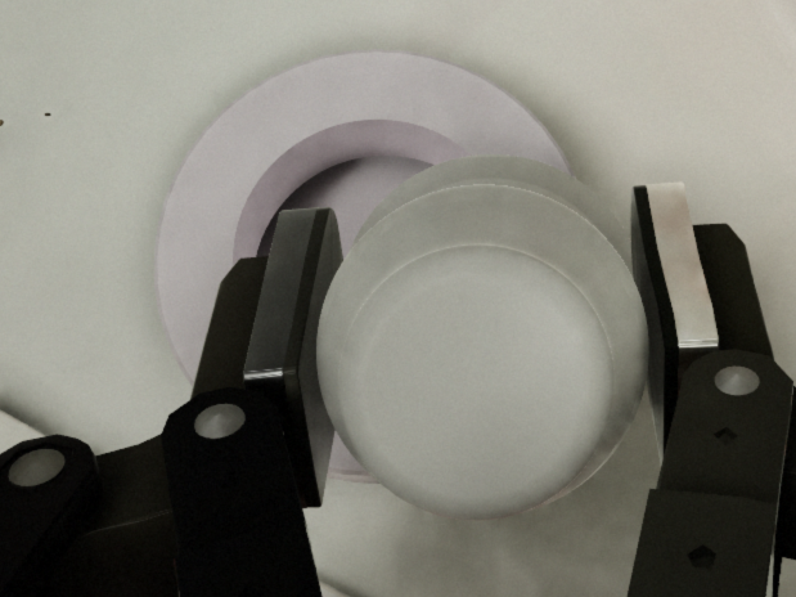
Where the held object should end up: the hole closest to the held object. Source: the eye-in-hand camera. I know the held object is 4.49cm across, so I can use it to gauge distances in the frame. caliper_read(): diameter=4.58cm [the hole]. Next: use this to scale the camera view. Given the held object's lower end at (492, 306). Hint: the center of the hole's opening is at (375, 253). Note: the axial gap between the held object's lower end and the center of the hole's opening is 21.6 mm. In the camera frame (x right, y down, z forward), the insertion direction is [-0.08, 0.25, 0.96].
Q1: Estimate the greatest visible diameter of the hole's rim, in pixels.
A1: 284 px
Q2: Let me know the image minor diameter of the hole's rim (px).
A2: 272 px
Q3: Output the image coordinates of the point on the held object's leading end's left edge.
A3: (339, 303)
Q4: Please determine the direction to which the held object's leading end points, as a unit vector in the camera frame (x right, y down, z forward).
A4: [-0.04, -0.03, 1.00]
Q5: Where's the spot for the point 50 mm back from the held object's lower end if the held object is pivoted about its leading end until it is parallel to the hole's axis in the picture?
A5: (499, 231)
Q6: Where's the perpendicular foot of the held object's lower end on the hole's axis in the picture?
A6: (366, 223)
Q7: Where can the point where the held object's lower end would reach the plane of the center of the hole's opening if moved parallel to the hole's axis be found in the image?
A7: (490, 328)
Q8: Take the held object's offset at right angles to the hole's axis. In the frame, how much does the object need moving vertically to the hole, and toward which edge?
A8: 12.1 mm, toward the top edge
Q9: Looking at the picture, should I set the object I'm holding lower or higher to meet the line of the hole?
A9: higher
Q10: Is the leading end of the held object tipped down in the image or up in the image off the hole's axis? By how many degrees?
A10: Up, 16°
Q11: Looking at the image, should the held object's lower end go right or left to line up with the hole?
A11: Left
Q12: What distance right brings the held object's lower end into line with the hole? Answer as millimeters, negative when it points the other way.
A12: -19.0
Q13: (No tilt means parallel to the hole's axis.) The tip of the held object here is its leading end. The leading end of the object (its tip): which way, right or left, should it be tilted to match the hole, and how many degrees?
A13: Left, 2°
